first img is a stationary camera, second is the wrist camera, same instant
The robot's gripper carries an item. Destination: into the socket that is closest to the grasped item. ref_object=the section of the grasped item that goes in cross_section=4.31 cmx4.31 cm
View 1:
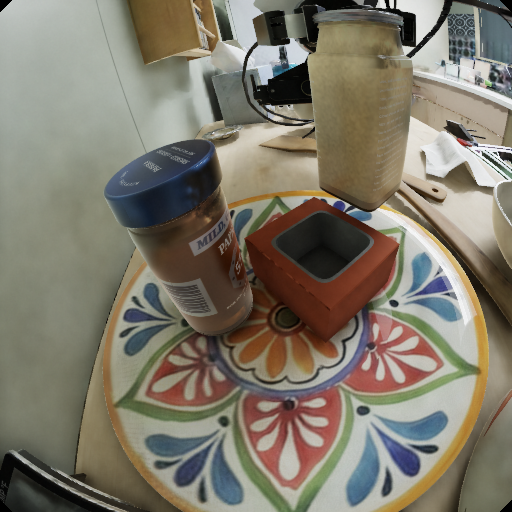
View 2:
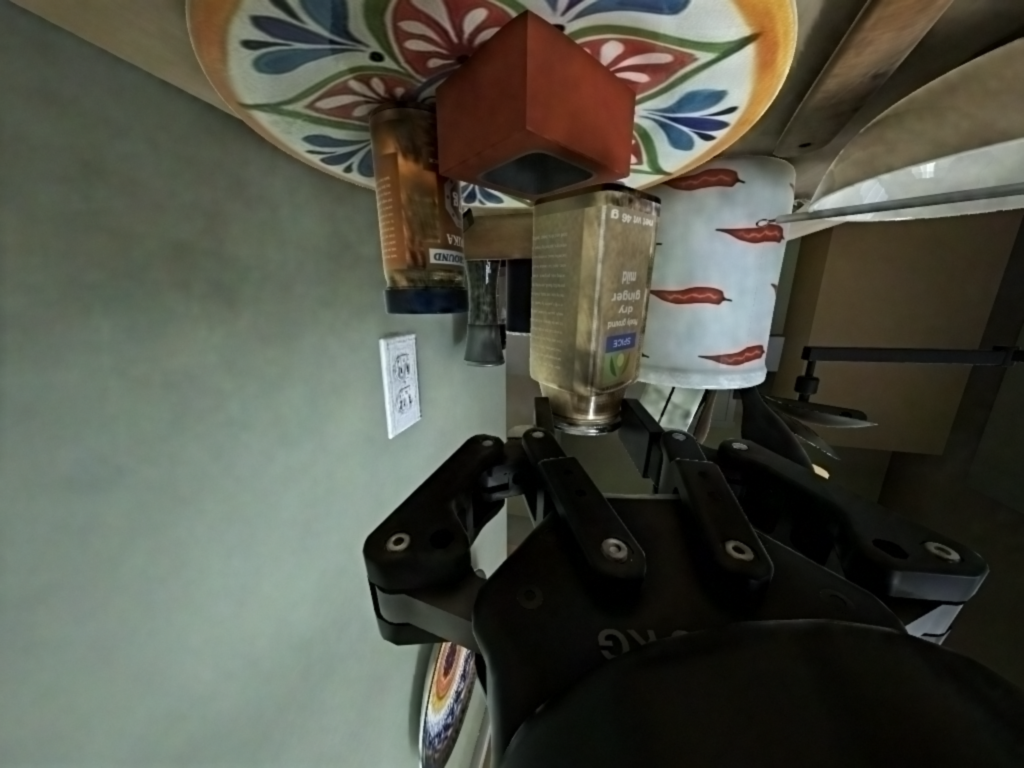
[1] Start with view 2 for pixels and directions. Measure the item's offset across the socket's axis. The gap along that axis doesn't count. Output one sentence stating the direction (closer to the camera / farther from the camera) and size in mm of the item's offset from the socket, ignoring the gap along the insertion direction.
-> The item is 29 mm closer to the camera.

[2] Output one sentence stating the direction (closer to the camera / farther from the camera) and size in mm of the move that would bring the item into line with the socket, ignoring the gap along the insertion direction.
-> Move it 29 mm farther from the camera.

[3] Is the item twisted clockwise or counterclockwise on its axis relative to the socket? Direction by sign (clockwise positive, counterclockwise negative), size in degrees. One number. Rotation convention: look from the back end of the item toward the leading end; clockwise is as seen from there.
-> -1

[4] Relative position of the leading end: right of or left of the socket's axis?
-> Right

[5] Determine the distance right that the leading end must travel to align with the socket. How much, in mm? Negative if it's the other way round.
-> -29

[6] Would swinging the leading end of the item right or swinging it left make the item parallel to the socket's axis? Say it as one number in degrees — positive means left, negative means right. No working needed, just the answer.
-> 1

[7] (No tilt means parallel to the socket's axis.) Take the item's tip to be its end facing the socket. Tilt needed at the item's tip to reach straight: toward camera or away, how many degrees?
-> Away, 4°
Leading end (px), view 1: (360, 186)
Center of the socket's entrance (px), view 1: (322, 241)
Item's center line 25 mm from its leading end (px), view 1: (362, 152)
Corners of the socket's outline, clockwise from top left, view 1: (270, 241), (320, 209), (374, 240), (324, 283)
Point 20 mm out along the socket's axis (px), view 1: (323, 214)
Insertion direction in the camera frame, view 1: [0.18, 0.69, 0.70]
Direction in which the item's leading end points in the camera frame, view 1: [0.20, 0.64, 0.74]
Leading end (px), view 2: (596, 198)
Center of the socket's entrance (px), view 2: (536, 177)
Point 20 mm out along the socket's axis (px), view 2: (535, 219)
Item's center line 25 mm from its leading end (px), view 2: (592, 259)
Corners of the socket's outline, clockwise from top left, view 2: (475, 178), (537, 149), (598, 176), (535, 196)
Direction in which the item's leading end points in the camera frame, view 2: [0.01, -0.95, -0.30]
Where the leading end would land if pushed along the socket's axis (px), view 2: (599, 149)
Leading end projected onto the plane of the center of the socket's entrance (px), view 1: (358, 210)

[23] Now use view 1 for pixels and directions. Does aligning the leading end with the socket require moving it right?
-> No

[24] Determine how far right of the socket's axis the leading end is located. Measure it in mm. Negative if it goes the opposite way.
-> 22
